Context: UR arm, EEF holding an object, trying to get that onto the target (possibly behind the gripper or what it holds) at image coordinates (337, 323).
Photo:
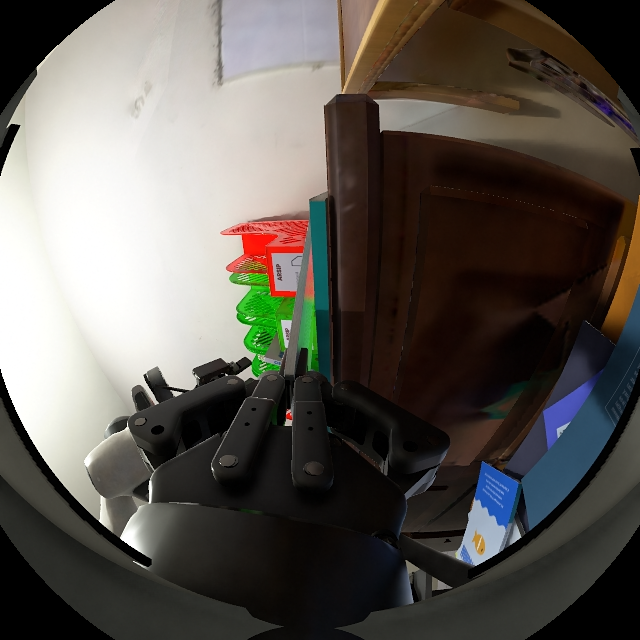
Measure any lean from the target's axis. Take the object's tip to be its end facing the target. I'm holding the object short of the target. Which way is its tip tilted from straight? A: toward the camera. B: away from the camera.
B

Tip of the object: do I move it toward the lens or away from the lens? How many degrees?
Toward the lens, 10°

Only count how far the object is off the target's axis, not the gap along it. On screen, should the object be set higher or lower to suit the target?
higher

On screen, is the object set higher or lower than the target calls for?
lower
